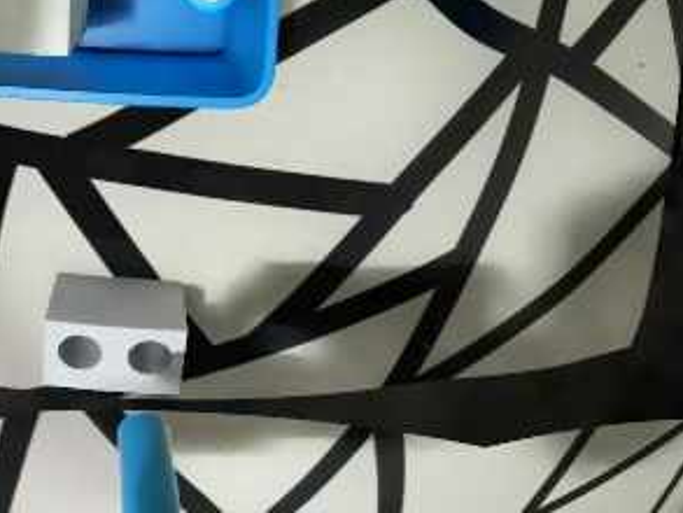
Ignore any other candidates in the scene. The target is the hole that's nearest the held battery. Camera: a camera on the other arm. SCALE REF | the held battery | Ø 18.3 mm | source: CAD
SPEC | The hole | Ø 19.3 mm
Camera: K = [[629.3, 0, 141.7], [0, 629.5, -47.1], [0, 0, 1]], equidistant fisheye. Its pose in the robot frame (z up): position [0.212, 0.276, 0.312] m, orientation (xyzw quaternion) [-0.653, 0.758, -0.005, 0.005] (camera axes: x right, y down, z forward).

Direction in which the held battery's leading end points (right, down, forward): [-0.06, 0.01, 1.00]

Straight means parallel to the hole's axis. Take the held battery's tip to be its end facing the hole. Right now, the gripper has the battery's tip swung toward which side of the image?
Left

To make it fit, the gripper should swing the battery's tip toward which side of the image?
Right
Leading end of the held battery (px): (143, 429)
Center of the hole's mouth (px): (149, 357)
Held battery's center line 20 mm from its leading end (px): (146, 465)
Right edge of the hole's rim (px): (172, 357)

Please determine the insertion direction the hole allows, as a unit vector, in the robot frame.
[0.00, 0.00, -1.00]
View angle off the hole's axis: 36 degrees
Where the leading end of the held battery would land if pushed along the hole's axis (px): (143, 357)

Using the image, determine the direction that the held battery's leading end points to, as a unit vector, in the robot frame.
[0.01, 0.06, -1.00]

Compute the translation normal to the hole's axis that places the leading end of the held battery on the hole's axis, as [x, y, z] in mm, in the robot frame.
[-0.5, -2.8, 0.0]
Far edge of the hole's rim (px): (149, 374)

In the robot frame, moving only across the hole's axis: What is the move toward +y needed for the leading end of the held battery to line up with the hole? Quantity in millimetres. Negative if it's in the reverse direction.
-2.8
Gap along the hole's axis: 48.6 mm
